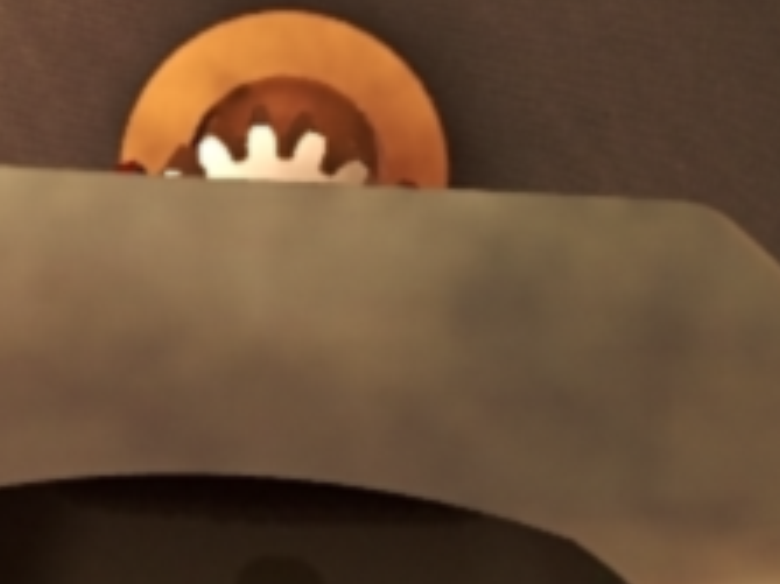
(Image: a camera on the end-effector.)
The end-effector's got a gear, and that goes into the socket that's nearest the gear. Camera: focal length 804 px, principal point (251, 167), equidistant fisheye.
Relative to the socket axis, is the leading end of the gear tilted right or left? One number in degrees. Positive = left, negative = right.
+1
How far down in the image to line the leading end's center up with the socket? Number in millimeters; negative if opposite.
-2.9
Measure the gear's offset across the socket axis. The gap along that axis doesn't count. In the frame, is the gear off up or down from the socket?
down
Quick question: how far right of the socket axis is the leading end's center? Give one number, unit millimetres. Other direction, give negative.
-3.8
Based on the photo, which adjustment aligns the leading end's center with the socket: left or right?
Right
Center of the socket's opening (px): (285, 179)
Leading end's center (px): (267, 217)
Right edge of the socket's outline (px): (388, 179)
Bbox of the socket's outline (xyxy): [182, 75, 388, 277]
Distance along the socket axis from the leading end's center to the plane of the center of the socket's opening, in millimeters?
Hard to tell when looking along the axis: roughly 19 to 37 mm. A look from the side would help.
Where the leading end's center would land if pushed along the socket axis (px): (267, 192)
